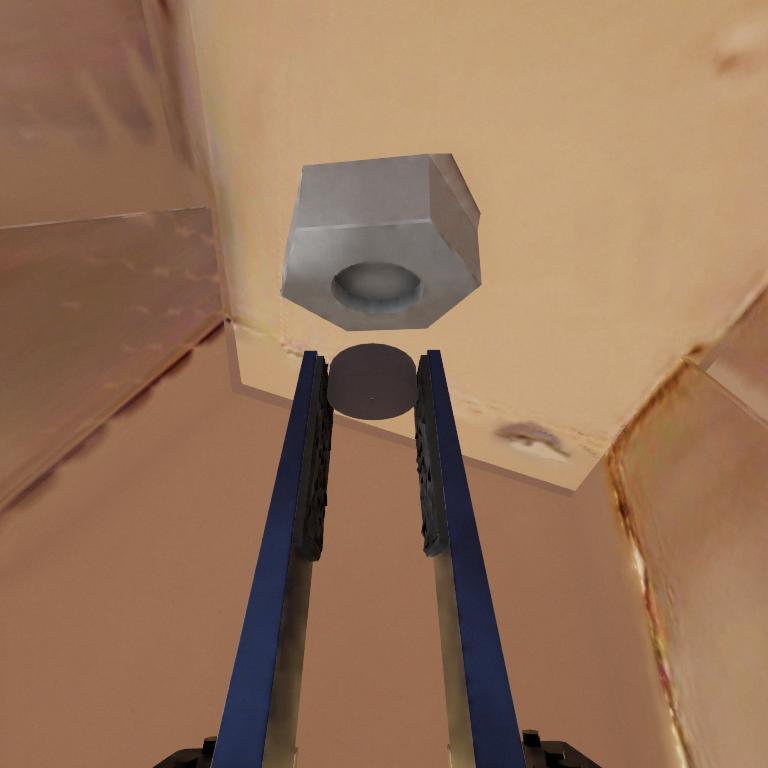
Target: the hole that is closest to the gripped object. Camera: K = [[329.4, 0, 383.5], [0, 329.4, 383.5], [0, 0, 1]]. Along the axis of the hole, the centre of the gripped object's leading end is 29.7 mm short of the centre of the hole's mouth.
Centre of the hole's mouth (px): (377, 291)
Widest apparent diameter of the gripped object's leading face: 86 px
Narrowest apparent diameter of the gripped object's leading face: 52 px
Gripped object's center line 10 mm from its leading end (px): (372, 397)
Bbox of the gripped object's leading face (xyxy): [329, 342, 416, 393]
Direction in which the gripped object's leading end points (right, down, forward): [-0.01, -0.83, 0.56]
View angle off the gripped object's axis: 54°
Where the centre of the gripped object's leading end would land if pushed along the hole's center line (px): (375, 290)
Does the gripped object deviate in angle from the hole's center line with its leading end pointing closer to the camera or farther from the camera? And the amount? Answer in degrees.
17° farther
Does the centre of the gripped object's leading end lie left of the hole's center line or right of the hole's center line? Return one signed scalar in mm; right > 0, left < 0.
-1
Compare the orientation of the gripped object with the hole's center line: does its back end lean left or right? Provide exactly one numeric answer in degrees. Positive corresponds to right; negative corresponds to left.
1
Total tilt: 17°
